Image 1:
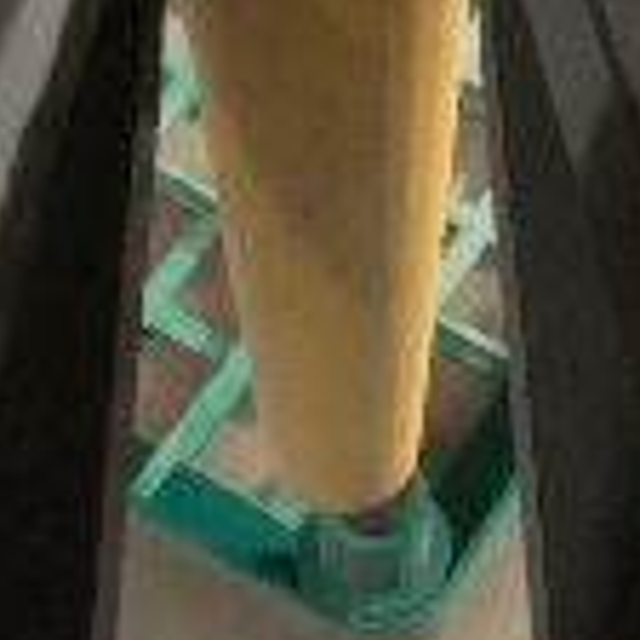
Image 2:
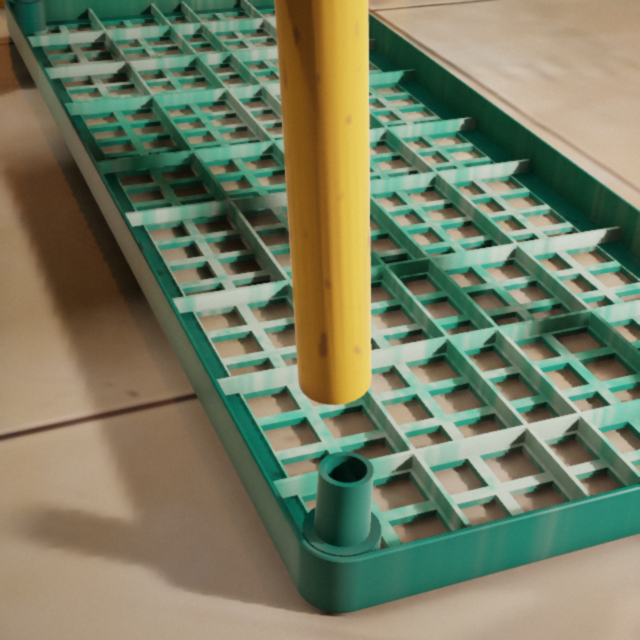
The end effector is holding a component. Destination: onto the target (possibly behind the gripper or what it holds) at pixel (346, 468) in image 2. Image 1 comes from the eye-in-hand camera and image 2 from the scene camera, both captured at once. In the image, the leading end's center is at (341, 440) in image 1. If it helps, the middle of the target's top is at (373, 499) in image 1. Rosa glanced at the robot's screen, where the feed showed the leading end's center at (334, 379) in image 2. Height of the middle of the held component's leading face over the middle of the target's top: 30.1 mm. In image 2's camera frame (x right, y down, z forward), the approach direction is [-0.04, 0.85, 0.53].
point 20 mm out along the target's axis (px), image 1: (373, 450)
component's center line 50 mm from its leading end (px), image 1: (337, 335)
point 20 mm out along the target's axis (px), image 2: (350, 411)
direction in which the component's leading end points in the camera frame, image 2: [0.03, 0.78, 0.63]
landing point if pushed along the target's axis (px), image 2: (329, 467)
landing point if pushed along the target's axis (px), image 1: (344, 515)

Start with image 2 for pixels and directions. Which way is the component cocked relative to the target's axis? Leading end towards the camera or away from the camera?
away

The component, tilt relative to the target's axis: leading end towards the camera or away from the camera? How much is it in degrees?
away, 7°

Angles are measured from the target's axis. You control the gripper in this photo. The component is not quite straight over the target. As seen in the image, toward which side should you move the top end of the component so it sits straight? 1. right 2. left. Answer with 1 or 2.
1

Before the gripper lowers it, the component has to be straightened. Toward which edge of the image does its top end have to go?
Right

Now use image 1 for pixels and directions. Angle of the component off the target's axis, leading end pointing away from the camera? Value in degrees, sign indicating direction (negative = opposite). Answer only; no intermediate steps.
8

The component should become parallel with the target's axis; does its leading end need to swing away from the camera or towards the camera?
towards
